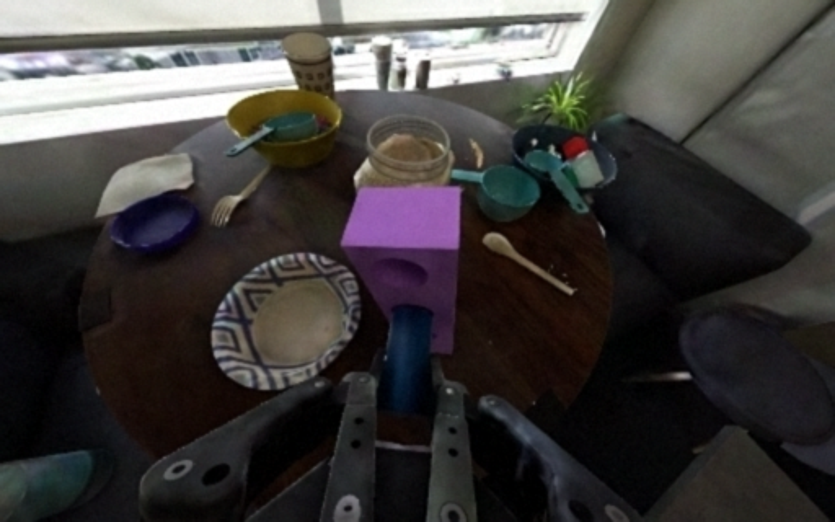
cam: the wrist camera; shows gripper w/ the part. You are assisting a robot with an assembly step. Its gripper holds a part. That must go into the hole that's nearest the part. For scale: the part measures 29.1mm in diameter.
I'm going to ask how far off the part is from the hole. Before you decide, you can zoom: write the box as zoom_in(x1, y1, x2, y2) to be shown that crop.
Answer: zoom_in(350, 270, 520, 440)
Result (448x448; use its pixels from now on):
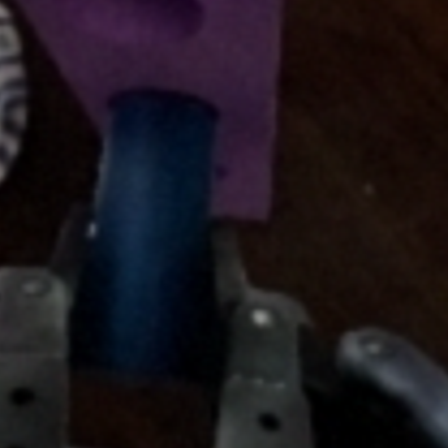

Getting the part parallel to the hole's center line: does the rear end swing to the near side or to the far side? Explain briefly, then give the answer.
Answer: If it were straight, the part would be seen about 71° from end-on
It's seen about 65° from end-on
Its rear end leans 71 - 65 = 6° to the near side, so its leading end points to the far side
So: Far side

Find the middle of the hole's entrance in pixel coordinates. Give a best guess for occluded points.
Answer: (163, 110)

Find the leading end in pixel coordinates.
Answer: (163, 120)

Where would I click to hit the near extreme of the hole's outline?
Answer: (165, 89)

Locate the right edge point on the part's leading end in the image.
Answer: (216, 127)

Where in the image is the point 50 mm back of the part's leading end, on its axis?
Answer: (139, 327)

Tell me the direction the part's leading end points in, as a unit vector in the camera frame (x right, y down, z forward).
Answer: [0.10, -0.78, 0.62]

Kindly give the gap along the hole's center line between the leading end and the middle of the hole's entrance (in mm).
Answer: 3.0 mm

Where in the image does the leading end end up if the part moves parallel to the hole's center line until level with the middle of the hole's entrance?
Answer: (164, 110)

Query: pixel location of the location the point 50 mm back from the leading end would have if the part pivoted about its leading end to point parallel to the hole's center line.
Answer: (136, 329)
